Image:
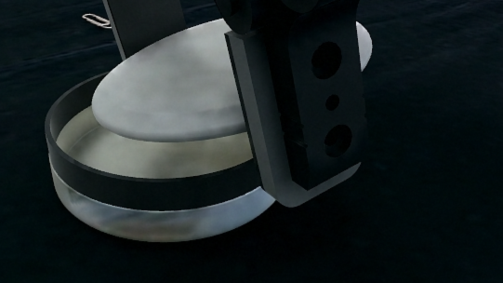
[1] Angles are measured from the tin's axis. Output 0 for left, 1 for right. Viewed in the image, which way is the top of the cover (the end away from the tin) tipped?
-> 0

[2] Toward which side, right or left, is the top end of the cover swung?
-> left

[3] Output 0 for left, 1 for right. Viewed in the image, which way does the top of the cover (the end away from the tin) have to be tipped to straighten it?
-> 1

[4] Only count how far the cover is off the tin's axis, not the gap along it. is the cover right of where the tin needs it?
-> yes

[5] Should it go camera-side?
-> No.

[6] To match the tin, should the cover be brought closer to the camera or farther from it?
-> Farther

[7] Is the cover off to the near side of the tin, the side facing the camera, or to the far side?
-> near

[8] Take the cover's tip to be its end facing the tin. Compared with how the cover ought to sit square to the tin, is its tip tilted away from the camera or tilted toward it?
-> Toward it

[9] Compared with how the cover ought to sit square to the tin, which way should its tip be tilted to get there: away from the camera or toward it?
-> Away from the camera

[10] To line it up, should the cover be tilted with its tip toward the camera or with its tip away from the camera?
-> Tilt it 3° with its tip away from the camera.
